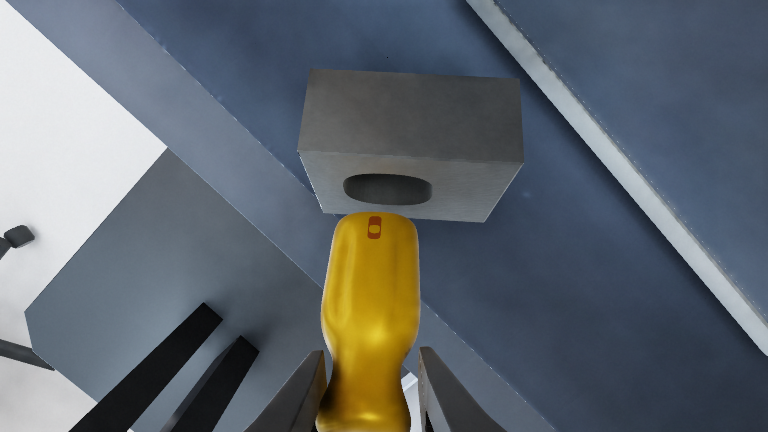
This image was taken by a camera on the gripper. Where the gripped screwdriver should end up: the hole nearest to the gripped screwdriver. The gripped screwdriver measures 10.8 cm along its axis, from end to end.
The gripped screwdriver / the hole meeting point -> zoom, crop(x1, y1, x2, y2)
crop(180, 72, 540, 432)
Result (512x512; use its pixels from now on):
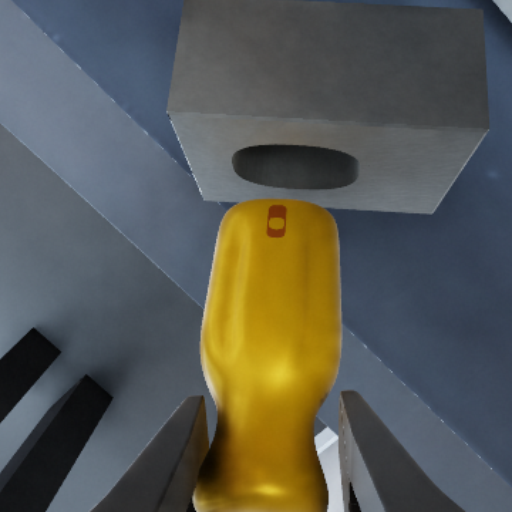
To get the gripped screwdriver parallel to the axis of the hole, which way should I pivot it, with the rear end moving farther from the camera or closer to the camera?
Farther
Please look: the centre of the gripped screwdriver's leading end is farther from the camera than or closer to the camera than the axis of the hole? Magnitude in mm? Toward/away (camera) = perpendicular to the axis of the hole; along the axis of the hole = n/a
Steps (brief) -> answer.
Leading end at (279, 224), hole at (295, 169)
Gap along the axis ≈ 10.2 mm
Pushed straight in, it lands at (283, 183)
Its miss has a component of 15.8 px farther from the camera
Scale that way ≈ 1.68 px/mm
Offset = 15.8 / 1.68 = 9.4 mm
So: 9.4 mm farther
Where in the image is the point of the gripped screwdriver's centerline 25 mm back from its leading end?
(273, 318)
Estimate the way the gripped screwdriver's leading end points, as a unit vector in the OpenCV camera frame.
[0.04, -0.73, 0.68]
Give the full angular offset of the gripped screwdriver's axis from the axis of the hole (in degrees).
23
